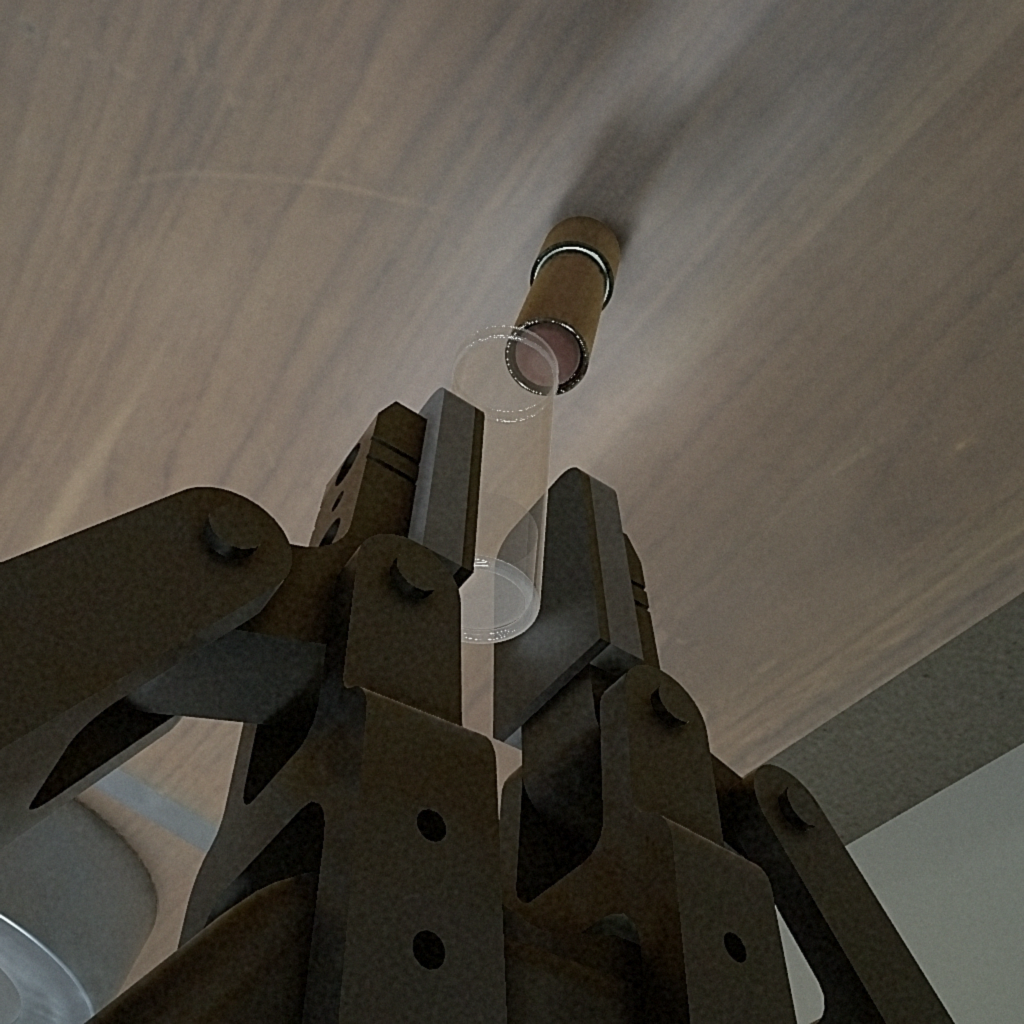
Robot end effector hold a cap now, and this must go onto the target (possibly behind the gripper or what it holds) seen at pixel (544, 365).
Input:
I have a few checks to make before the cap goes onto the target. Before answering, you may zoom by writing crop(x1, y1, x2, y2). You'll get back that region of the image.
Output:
crop(400, 250, 630, 480)
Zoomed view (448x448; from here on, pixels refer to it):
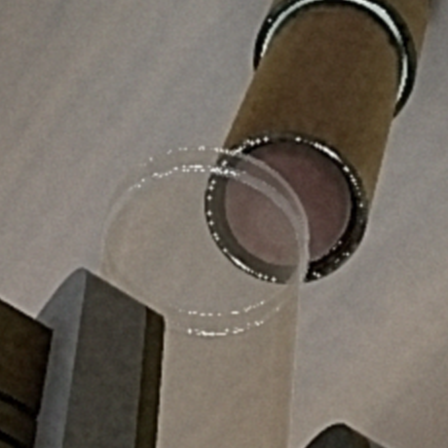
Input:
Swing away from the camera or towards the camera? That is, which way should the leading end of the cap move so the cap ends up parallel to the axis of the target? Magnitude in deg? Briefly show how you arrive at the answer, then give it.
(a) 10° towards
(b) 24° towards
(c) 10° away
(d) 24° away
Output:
If it were straight, the cap would be seen about 26° from end-on
It's seen about 36° from end-on
Its tail end leans 36 - 26 = 10° away from the camera, so its leading end points towards the camera
=> c
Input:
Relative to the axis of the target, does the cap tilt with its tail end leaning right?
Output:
yes
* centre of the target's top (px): (280, 224)
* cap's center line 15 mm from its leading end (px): (192, 340)
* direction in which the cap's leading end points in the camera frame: [0.07, -0.70, 0.72]
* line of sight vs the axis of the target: 25°
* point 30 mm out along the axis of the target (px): (226, 386)
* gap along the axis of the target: 3.8 mm
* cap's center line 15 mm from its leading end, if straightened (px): (174, 309)
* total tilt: 12°
